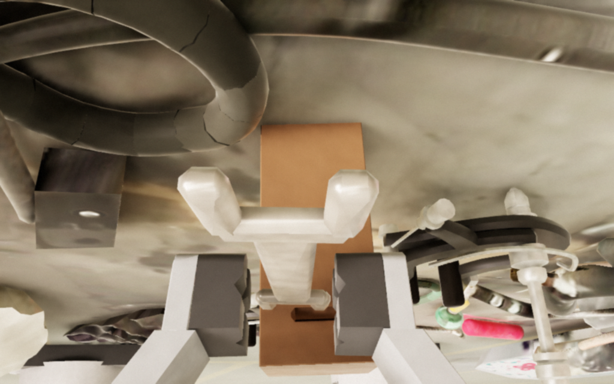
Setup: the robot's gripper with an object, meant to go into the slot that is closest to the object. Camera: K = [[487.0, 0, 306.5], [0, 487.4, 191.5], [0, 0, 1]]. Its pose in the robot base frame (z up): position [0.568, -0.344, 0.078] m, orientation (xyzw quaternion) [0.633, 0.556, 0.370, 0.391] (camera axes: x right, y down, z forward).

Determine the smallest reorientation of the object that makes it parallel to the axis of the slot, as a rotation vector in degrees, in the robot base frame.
[-1, -5, 0]
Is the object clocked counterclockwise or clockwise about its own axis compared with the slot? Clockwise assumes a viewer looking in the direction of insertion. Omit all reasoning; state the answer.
clockwise
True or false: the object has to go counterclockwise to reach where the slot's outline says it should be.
True.
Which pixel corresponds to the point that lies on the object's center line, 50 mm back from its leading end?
(289, 273)
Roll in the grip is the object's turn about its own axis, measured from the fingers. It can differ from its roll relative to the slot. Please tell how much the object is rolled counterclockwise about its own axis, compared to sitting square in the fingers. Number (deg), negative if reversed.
-1
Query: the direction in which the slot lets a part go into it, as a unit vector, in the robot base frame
[0.99, -0.11, 0.00]
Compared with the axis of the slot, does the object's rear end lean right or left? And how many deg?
0°
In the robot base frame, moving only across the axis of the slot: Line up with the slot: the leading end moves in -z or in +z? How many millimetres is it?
0 mm
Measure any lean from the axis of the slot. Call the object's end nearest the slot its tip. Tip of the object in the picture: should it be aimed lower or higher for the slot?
lower
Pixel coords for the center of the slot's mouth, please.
(323, 313)
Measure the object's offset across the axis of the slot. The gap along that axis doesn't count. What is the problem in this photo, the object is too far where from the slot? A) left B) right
A
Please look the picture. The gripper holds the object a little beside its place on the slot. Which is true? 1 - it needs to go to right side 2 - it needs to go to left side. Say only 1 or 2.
1
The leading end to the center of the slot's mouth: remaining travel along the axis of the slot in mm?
Unclear from nearly end-on: roughly 8 to 26 mm. A look from the side would settle it.
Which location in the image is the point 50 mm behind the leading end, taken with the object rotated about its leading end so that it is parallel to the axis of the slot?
(288, 251)
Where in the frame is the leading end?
(293, 304)
